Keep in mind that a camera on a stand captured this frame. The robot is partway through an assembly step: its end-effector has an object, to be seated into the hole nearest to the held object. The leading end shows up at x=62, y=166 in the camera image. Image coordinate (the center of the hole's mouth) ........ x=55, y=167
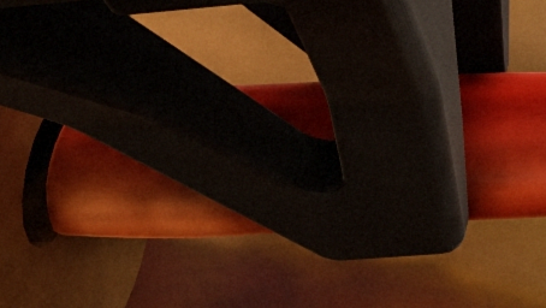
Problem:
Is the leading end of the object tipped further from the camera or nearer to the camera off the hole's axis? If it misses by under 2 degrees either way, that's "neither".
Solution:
neither

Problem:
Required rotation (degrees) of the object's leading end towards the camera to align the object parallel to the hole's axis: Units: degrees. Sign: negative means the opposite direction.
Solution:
-1

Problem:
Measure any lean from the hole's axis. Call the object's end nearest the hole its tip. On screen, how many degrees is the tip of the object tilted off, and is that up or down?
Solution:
3°, down

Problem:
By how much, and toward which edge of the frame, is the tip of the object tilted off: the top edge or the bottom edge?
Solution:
3° toward the bottom edge
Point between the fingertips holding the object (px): x=420, y=165
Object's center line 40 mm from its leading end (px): x=440, y=149
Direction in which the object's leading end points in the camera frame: [-0.85, 0.03, 0.52]
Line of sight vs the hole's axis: 60 degrees
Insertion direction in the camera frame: [-0.85, -0.02, 0.53]

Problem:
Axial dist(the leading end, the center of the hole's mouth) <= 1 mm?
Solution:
Yes
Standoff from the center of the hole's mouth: 0.6 mm
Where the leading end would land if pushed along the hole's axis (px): x=56, y=166
